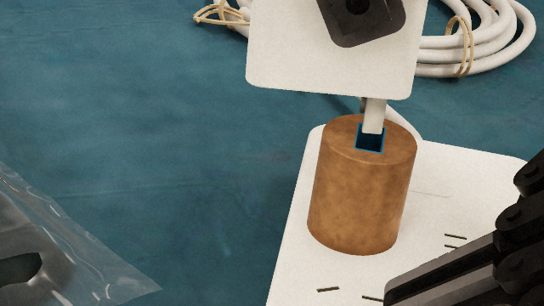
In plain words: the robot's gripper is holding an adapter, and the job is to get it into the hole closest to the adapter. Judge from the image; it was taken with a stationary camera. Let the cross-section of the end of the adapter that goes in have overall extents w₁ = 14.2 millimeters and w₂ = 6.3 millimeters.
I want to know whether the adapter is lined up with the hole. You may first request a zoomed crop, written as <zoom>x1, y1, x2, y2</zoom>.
<zoom>240, 0, 460, 220</zoom>
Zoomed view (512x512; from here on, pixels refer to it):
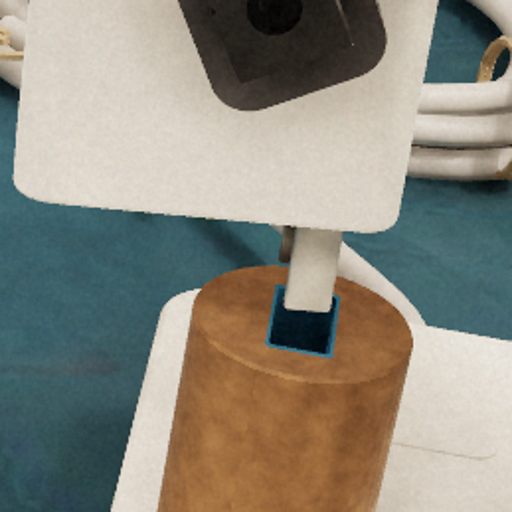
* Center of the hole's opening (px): (303, 320)
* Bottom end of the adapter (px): (303, 286)
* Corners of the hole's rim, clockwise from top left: (278, 287), (337, 298), (329, 355), (268, 343)
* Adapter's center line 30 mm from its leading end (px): (336, 86)
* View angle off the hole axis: 61°
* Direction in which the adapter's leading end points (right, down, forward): [-0.10, 0.85, 0.52]
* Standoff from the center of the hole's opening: 6.5 mm
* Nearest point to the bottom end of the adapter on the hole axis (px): (311, 279)
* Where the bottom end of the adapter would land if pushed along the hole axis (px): (295, 327)
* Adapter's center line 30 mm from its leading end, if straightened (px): (342, 87)
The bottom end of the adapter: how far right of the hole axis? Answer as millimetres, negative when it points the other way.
-0.9
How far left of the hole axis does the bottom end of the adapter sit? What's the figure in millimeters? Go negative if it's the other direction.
0.9
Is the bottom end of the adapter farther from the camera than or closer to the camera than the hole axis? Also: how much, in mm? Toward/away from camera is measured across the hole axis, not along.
Closer, 2.3 mm
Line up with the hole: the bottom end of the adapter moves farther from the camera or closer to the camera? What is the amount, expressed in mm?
Farther, 2.3 mm
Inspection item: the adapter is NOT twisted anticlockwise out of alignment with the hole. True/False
False
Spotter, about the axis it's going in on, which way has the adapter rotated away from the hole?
Counterclockwise
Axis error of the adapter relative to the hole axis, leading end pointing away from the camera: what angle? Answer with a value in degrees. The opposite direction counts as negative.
0
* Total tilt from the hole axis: 2°
